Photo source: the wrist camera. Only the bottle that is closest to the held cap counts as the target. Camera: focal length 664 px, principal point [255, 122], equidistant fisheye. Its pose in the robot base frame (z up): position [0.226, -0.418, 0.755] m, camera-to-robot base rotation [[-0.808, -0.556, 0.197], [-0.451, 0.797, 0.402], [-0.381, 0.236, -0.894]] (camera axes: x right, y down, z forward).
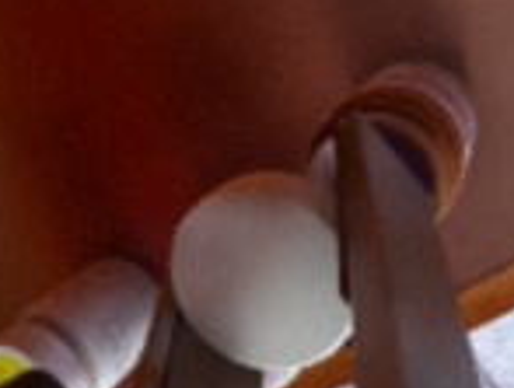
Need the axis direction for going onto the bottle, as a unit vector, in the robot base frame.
[0.00, 0.00, -1.00]

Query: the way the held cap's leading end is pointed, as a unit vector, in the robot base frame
[0.01, 0.06, -1.00]

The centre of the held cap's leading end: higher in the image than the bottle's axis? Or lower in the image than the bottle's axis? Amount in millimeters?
lower, 8.3 mm

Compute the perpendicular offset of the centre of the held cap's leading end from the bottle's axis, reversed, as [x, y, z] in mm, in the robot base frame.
[-6.3, -13.1, 0.0]

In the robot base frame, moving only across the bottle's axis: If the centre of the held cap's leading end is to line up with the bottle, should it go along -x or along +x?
-x
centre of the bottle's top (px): [368, 191]
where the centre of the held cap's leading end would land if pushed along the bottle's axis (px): [314, 219]
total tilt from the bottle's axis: 4°
